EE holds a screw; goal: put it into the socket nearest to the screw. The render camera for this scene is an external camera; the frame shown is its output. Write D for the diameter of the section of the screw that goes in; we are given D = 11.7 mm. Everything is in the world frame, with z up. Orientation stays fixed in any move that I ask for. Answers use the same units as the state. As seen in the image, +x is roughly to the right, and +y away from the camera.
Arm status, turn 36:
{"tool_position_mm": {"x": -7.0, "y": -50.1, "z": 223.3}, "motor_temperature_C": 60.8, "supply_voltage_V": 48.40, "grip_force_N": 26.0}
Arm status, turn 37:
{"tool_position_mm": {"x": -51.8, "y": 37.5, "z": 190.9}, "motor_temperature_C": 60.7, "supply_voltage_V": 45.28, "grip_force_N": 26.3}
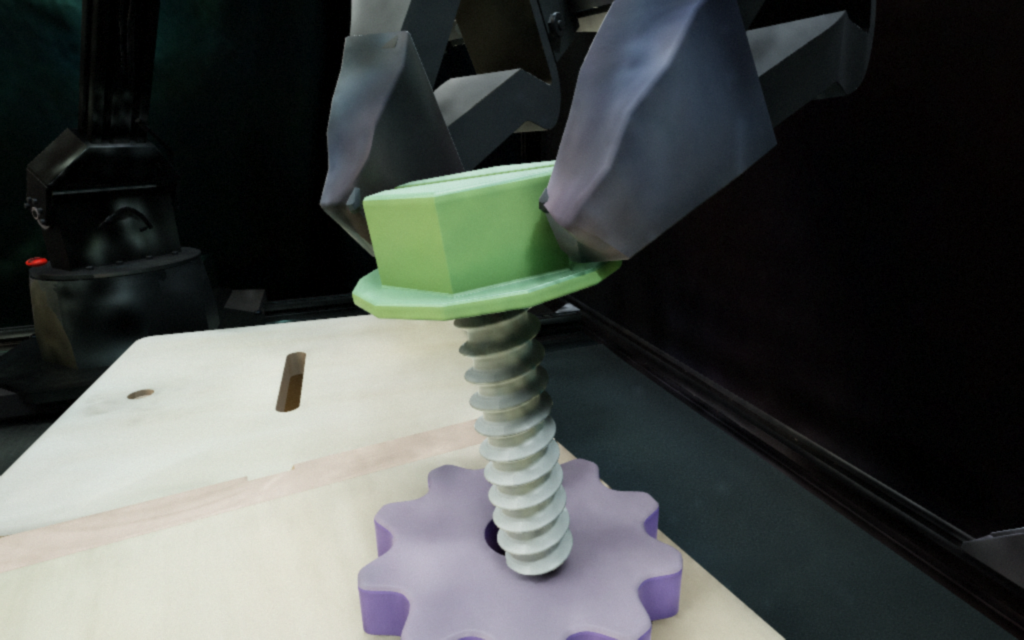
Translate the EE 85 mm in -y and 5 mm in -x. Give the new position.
{"x": -56.8, "y": -47.5, "z": 190.9}

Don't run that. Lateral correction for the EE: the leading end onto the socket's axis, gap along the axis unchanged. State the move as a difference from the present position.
{"x": -2.2, "y": 7.1, "z": 0.0}

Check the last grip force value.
26.3 N

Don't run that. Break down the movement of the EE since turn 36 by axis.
{"x": -44.8, "y": 87.6, "z": -32.4}
